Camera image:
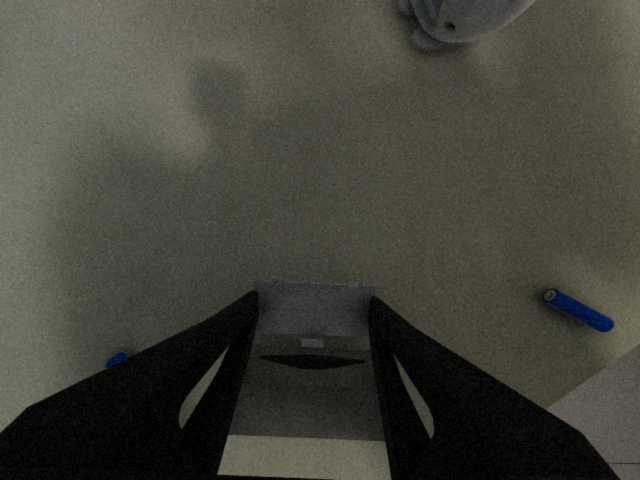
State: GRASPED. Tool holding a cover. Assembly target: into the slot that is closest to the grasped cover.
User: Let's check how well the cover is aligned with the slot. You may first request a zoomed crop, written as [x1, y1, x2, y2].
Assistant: [180, 250, 380, 450]
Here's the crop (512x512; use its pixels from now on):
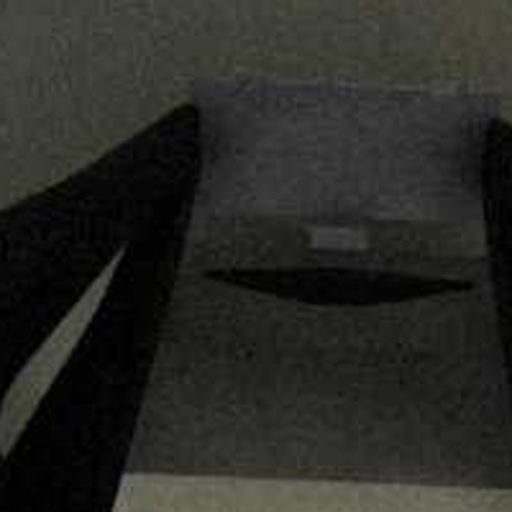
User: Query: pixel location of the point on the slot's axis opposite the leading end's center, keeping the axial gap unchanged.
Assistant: [341, 207]
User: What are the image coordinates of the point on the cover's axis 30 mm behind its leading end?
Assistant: [343, 116]
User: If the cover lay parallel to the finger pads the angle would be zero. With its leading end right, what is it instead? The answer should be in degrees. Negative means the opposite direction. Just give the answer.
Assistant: +1
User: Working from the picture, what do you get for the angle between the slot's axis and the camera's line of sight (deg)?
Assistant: 46°
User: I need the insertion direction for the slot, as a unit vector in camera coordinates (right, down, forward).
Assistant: [-0.05, 0.96, 0.28]
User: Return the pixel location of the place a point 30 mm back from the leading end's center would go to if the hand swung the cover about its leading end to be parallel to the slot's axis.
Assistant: [344, 108]
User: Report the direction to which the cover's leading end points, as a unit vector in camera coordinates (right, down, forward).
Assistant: [-0.04, 0.93, 0.36]
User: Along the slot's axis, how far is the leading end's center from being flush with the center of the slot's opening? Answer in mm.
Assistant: 21 mm
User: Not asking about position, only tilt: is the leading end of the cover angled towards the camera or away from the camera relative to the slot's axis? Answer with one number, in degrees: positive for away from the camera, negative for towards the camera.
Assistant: +5
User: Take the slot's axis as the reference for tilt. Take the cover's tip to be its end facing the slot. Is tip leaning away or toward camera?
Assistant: away
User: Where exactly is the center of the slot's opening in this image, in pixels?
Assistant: [338, 286]
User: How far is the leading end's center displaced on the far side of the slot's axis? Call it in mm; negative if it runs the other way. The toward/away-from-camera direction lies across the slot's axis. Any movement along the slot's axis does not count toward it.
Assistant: -10
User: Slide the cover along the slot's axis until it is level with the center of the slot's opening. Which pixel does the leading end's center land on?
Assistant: [335, 322]
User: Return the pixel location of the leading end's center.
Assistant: [338, 240]
